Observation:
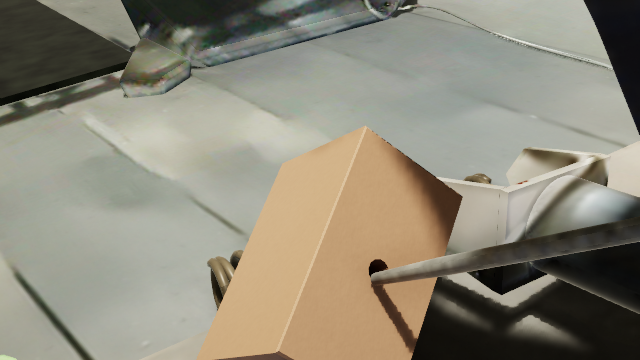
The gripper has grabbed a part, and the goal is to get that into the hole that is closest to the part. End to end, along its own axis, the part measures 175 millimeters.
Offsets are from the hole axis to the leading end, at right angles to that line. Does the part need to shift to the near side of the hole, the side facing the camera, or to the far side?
far
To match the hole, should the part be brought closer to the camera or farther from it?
Farther
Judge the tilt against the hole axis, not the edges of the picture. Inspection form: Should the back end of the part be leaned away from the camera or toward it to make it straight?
The back end should be leaned 5° toward the camera.
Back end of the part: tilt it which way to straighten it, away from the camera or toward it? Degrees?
Toward the camera, 5°
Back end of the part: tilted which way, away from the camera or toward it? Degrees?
Away from the camera, 5°
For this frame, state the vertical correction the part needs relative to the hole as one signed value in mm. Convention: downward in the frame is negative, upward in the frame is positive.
+1.6 mm
